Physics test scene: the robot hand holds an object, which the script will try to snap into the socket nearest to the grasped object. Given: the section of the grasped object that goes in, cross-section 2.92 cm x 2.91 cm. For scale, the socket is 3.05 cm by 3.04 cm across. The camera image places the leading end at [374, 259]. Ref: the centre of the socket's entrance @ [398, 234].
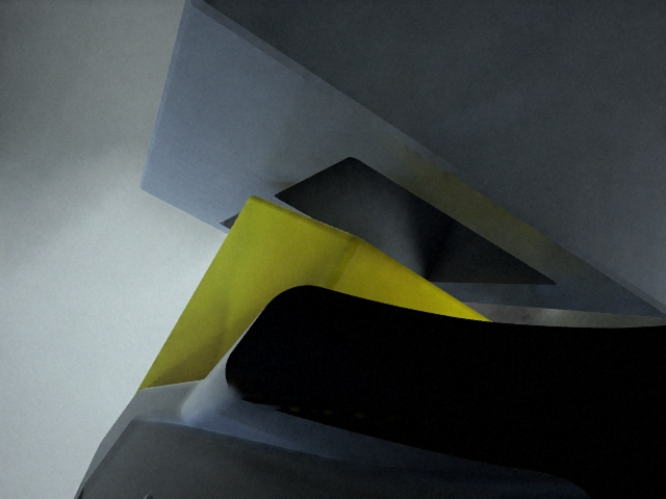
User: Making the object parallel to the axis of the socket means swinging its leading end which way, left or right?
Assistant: Left
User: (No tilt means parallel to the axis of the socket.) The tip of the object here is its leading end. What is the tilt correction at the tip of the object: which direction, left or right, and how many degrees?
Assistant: Left, 5°
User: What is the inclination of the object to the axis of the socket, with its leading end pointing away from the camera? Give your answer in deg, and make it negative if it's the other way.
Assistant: -9
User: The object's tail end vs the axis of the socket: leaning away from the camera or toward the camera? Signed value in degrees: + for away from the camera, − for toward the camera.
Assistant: 9
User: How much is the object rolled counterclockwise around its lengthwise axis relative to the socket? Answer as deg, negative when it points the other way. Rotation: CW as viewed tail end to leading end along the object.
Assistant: -15
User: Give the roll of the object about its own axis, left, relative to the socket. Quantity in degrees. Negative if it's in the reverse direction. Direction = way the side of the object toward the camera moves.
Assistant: -15
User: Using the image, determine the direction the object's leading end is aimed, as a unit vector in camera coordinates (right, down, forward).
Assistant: [0.49, -0.87, 0.04]
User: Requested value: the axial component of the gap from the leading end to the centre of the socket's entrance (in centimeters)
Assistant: 0.46 cm
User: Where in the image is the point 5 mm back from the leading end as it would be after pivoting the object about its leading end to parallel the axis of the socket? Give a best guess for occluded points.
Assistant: [360, 292]
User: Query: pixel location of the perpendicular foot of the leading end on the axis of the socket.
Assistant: [385, 264]
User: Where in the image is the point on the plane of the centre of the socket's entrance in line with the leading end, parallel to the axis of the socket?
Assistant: [387, 229]
